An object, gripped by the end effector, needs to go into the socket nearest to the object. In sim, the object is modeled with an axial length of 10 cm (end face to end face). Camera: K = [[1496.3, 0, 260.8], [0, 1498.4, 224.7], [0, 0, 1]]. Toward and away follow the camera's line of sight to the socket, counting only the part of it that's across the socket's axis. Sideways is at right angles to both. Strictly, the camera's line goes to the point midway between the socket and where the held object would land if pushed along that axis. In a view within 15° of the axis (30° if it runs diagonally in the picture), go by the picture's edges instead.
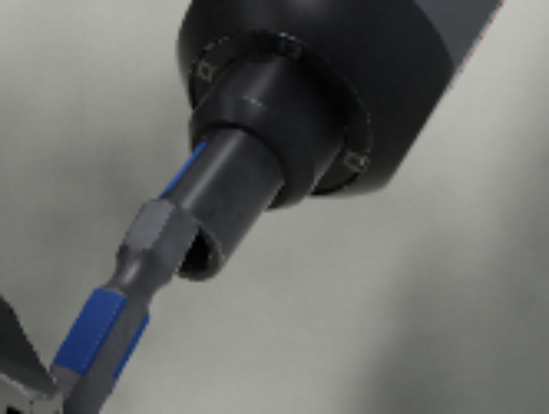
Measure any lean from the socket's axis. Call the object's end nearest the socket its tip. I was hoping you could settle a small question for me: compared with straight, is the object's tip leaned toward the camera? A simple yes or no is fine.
Yes
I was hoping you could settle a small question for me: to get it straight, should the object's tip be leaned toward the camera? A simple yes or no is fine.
No
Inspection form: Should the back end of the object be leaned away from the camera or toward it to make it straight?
The back end should be leaned 8° toward the camera.
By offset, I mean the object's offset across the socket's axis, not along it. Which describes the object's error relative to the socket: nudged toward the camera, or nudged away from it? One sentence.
It's nudged toward the camera.
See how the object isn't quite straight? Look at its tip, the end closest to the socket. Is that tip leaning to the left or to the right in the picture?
Left
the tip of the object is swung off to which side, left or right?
left
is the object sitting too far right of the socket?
no
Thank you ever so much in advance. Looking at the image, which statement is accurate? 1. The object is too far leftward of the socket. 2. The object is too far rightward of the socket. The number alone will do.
1
